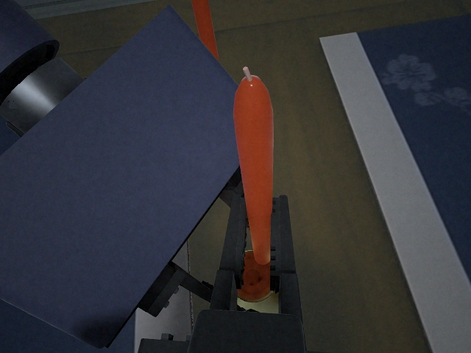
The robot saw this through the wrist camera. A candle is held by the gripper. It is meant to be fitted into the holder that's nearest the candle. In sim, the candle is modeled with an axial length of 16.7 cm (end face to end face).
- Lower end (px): (262, 256)
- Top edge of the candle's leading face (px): (262, 248)
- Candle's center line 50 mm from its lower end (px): (261, 235)
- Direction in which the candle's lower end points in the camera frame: [0.09, 0.47, 0.88]
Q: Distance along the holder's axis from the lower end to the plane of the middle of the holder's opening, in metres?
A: Hard to tell from nearly end-on: about 0.0000 to 0.0140 m. A side view would settle it.
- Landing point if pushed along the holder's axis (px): (262, 257)
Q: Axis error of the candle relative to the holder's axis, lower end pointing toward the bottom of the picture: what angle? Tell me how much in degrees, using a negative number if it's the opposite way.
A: 1
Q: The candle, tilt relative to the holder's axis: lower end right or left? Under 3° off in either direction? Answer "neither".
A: neither
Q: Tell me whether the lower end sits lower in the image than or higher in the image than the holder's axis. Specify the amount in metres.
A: Higher, 0.0116 m
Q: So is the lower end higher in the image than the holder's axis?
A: Yes
